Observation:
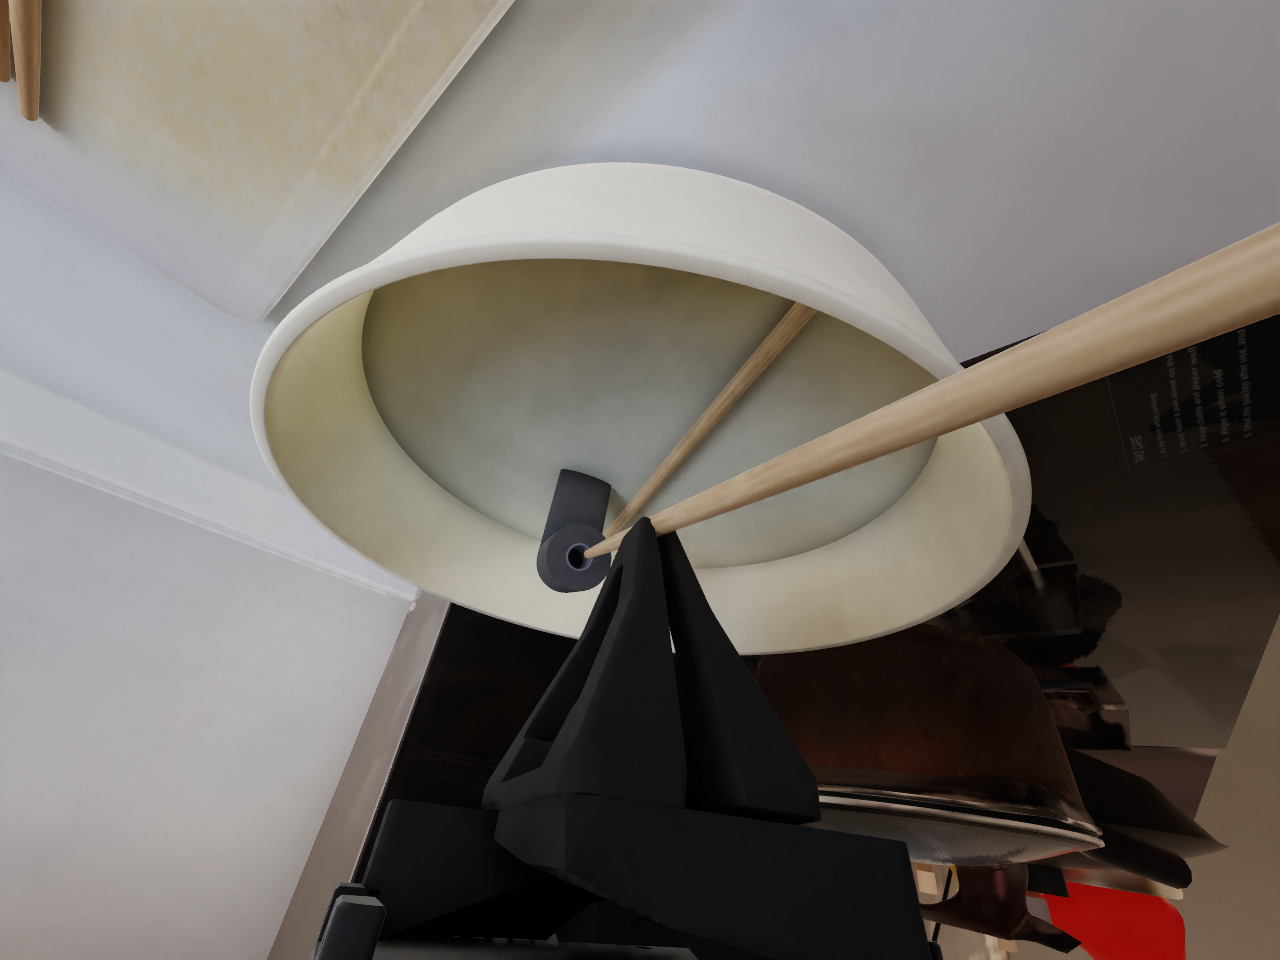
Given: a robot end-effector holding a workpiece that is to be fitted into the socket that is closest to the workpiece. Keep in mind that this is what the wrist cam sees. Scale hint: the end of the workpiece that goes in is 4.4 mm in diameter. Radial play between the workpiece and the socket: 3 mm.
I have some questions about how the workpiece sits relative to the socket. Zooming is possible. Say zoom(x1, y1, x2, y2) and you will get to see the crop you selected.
zoom(520, 520, 620, 620)
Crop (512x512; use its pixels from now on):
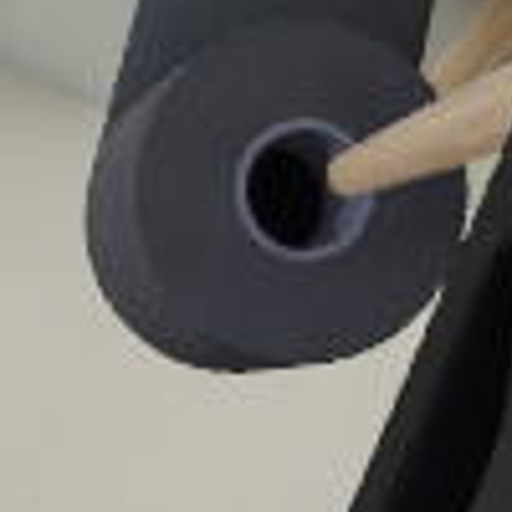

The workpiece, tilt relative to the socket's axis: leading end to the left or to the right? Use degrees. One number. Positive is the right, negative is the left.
-4

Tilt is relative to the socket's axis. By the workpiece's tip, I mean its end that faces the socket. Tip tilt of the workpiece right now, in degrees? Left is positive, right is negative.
+4°

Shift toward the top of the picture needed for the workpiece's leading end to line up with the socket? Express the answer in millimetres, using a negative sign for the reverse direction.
+0.1

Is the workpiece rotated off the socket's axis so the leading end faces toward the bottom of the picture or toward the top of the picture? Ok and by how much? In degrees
down, 2°

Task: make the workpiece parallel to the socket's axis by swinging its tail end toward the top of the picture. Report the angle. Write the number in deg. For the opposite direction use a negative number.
-2
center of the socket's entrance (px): (305, 189)
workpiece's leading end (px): (344, 176)
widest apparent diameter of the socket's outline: 122 px
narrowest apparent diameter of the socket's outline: 118 px
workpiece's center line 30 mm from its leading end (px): (472, 123)
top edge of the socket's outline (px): (307, 128)
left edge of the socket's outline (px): (245, 187)
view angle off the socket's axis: 14°
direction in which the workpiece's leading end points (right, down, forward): [-0.40, 0.26, 0.88]
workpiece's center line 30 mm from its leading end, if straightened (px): (445, 136)
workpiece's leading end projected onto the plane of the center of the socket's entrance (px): (309, 190)
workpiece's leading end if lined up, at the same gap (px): (340, 175)
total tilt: 4°
